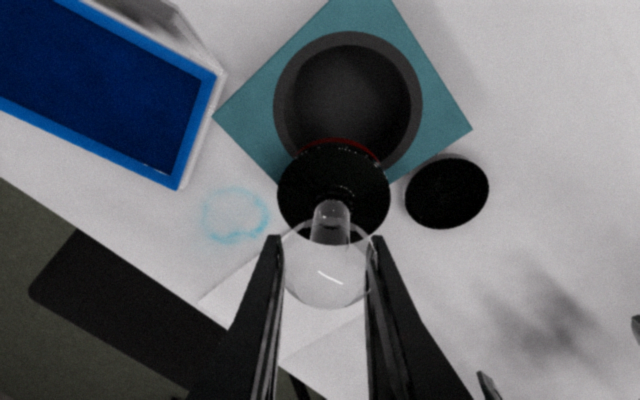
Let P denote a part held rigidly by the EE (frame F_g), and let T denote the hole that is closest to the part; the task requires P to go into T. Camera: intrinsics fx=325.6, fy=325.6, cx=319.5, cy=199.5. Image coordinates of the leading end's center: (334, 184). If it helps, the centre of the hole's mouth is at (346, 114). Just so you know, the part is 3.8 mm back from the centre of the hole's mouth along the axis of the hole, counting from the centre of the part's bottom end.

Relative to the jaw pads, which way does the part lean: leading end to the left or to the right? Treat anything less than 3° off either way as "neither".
right
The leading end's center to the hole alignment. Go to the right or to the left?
right
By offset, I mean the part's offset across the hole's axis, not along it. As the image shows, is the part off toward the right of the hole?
No
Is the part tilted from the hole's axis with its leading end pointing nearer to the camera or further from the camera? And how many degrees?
nearer, 1°
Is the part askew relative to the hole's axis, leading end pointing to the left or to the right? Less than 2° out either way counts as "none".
none
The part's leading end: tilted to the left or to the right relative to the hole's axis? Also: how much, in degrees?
right, 1°
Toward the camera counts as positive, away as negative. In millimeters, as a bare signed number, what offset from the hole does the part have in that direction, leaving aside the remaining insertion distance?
-34.1
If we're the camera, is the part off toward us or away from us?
away from us
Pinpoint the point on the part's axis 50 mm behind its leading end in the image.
(329, 247)
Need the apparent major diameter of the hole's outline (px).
129 px
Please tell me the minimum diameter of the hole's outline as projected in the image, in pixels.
125 px
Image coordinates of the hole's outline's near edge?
(349, 44)
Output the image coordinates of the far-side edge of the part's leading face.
(333, 225)
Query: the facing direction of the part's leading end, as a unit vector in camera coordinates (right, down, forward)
[0.08, -0.50, 0.86]
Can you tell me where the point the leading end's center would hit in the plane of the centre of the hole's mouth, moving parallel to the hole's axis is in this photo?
(334, 181)
